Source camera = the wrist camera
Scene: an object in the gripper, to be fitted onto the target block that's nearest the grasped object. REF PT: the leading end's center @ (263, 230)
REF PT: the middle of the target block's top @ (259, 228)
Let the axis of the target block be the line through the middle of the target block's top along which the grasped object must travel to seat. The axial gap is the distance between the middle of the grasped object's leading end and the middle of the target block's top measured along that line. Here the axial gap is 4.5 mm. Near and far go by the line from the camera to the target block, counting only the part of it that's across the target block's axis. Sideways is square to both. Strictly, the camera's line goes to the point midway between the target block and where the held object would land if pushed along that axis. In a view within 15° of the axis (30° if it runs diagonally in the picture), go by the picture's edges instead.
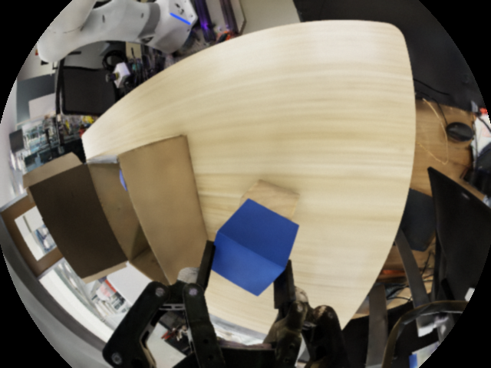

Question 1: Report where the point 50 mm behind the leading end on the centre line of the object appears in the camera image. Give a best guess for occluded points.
(240, 268)
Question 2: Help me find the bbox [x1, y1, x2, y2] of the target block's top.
[232, 197, 292, 254]
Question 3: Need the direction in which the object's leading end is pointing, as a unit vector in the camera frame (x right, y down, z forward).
[0.42, -0.38, 0.83]
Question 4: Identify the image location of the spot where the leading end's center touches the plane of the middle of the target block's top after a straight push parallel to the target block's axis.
(265, 227)
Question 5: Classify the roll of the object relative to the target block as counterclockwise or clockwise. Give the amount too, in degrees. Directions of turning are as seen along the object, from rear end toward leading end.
clockwise, 6.9 degrees
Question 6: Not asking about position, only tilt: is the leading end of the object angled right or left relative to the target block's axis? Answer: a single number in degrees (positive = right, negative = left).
0.4
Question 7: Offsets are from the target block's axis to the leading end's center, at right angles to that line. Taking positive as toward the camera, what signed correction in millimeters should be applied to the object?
-5 mm
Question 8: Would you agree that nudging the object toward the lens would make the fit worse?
Yes
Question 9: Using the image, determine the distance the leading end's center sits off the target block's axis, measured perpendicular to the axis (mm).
7 mm
